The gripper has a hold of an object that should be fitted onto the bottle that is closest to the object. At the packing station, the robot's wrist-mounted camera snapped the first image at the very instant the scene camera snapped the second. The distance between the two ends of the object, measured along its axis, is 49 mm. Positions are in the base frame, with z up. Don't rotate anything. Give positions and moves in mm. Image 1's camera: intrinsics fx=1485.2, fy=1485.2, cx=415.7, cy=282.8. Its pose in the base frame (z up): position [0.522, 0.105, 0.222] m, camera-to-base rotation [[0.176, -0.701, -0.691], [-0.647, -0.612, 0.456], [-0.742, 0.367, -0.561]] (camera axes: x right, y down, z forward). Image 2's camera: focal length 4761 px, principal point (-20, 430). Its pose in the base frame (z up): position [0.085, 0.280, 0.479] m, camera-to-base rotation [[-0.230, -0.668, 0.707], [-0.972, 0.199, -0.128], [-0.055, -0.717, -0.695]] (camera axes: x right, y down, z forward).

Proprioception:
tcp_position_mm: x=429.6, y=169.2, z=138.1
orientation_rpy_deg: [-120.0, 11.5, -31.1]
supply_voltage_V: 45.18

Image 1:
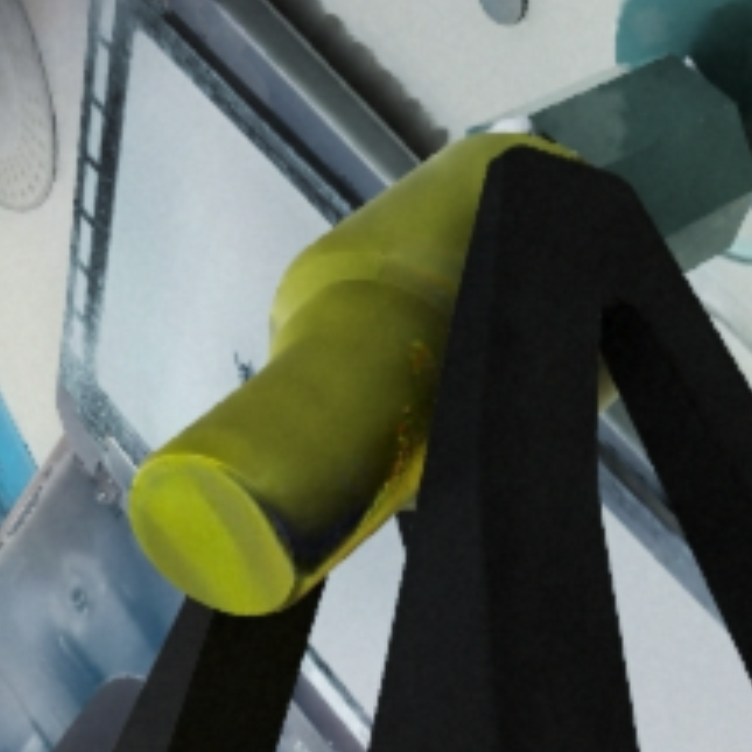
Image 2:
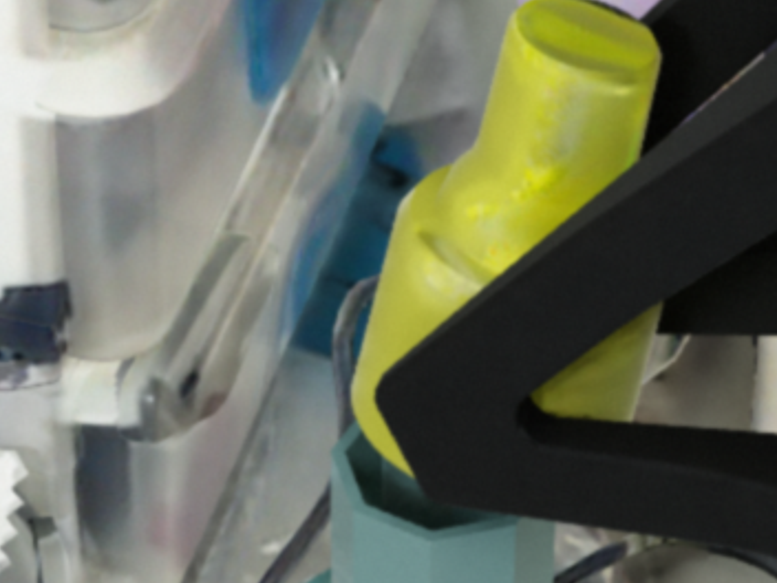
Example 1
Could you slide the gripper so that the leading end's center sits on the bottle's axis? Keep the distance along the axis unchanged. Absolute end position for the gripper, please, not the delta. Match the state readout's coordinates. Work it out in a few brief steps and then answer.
Now at x=429.6, y=169.2, z=138.1
Move by x=-0.3, y=4.6, z=0.0
x: 429.6 - 0.3 = 429.3
y: 169.2 + 4.6 = 173.8
z: 138.1 + 0.0 = 138.1
Final answer: x=429.3, y=173.8, z=138.1
